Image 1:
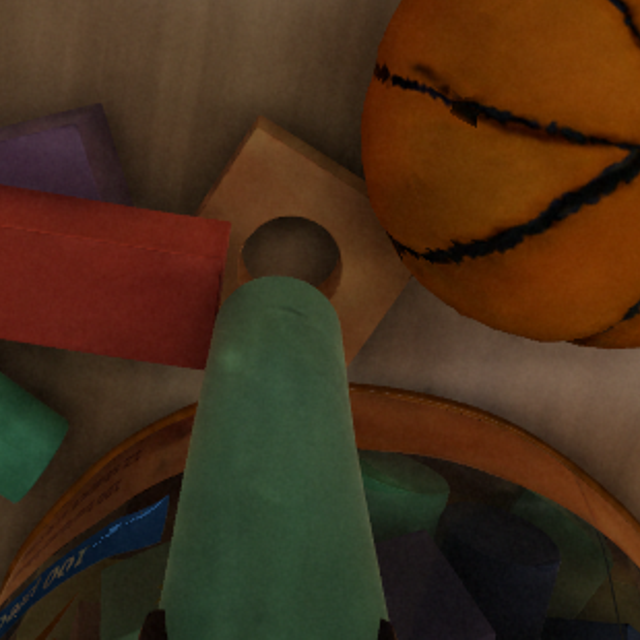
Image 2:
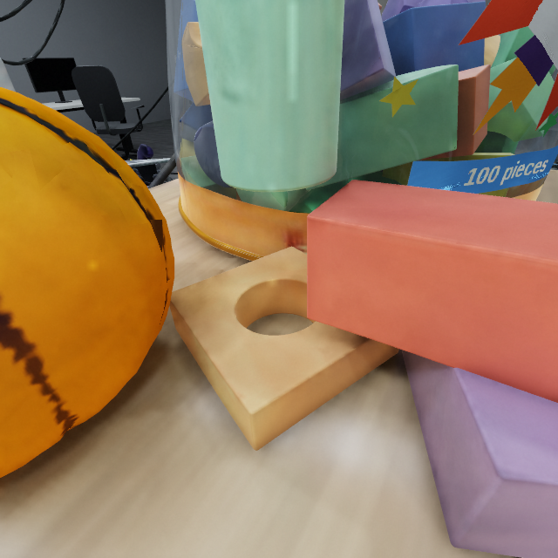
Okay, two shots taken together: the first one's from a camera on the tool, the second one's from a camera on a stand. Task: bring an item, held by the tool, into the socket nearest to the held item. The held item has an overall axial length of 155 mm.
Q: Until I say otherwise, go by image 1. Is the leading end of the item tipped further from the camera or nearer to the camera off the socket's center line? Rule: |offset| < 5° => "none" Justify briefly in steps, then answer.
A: Leading end at (277, 333)
50 mm back along its center line: (275, 428)
If it were straight, that would be at (271, 431)
The difference has a component of 3.6 px nearer to the camera
At about 3.79 px/mm, that's 3.6 / 3.79 = 0.9 mm
Its back end leans asin(0.9 / 50) = 1° that way, so its leading end points further from the camera
Final answer: none

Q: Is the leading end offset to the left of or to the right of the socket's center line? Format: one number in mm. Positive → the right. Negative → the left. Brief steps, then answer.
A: Leading end at (277, 333), socket at (288, 267)
Gap along the axis ≈ 56.1 mm
Pushed straight in, it lands at (281, 261)
Its miss has a component of 7.7 px to the left
Scale that way ≈ 2.8 px/mm
Offset = 7.7 / 2.8 = 2.8 mm
Final answer: -2.8

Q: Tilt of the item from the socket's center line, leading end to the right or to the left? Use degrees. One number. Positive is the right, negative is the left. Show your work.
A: Leading end at (277, 333)
50 mm back along its center line: (275, 428)
If it were straight, that would be at (271, 431)
The difference has a component of 3.7 px to the right
At about 4.27 px/mm, that's 3.7 / 4.27 = 0.9 mm
Its back end leans asin(0.9 / 50) = 1° that way, so its leading end points to the left
Final answer: -1

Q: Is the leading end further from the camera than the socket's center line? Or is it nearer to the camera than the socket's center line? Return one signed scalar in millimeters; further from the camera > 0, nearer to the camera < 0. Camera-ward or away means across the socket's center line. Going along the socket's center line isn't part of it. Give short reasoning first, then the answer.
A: Image 1: leading end at (277, 333), socket at (288, 267)
Image 2: leading end at (278, 173), socket at (279, 304)
Let g be the gap along the axis, d the offset away from image 1's camera, and s the offset to the right in image 1
s ≈ -2.7 mm
In image 1 it looks 19.2 mm out along the axis: 0.38 g + 0.93 d + 0.01 s = 19.2
In image 2 it looks 42.3 mm out along the axis: 0.79 g + 0.55 d + 0.26 s = 42.3
Solving: g = 56.0 mm, d = -2.2 mm
Final answer: -2.2
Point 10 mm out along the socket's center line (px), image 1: (288, 278)
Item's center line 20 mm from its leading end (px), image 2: (274, 104)
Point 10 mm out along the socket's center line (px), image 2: (278, 285)
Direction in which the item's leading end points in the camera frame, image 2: [0.06, 0.83, 0.56]
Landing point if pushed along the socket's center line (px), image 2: (283, 308)

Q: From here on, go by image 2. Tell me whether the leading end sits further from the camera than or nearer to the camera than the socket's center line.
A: Nearer

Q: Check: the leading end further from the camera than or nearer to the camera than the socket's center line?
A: Nearer
